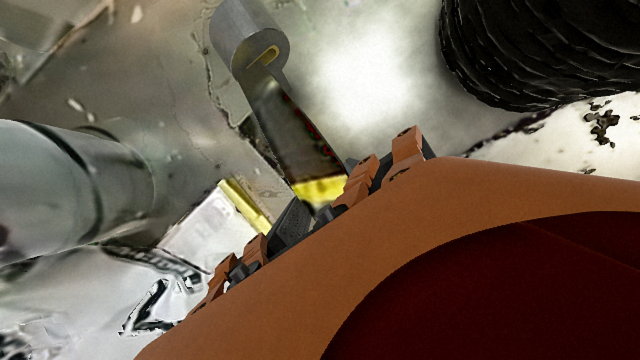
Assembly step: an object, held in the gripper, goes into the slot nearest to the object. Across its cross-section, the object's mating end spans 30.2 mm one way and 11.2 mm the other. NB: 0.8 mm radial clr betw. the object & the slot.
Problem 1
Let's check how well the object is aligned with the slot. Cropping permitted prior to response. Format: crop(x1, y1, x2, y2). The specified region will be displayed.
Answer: crop(150, 0, 350, 200)
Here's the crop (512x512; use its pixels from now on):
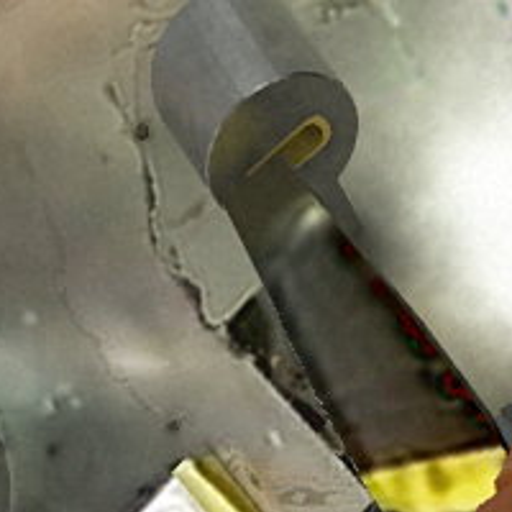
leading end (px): (257, 184)
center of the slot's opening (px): (287, 157)
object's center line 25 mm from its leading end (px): (293, 240)
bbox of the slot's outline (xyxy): [251, 123, 323, 189]
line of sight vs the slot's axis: 53°
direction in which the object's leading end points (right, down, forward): [-0.54, -0.83, 0.13]
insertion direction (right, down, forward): [-0.55, -0.83, 0.03]
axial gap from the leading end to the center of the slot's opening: 12.0 mm
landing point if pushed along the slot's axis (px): (238, 156)
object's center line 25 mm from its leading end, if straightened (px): (296, 243)
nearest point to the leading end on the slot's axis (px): (305, 183)

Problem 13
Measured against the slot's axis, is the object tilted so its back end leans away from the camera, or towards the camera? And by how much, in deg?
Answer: 6° towards

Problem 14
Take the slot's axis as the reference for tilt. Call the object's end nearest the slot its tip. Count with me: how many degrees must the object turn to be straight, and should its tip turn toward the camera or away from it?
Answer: 6 degrees, toward the camera.

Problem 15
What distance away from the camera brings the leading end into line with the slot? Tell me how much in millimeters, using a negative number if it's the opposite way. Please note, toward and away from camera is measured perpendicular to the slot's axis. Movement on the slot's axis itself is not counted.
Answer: +14.6

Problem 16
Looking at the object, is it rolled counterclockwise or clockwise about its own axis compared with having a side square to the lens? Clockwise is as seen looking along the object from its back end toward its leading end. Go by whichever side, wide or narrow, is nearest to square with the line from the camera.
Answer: counterclockwise
